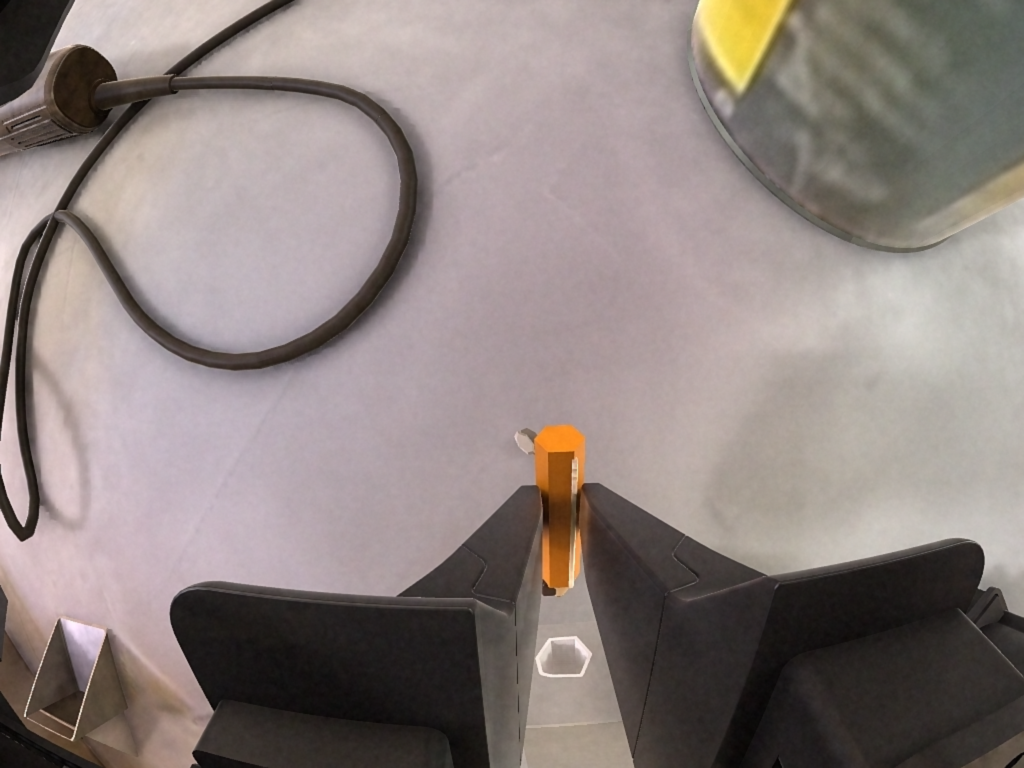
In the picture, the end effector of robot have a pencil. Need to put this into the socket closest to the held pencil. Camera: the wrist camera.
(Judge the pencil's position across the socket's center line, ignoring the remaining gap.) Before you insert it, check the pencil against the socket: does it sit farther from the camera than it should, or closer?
Farther
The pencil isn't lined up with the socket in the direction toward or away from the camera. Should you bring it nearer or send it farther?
Nearer
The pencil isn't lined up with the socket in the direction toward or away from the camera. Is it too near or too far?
Too far
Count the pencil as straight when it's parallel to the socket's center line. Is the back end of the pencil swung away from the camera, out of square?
No
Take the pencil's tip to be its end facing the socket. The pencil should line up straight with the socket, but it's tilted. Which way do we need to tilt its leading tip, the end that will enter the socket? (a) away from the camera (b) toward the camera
b
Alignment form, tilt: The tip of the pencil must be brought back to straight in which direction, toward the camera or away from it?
The tip must be brought back 7° toward the camera.
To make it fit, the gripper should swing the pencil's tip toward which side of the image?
Right
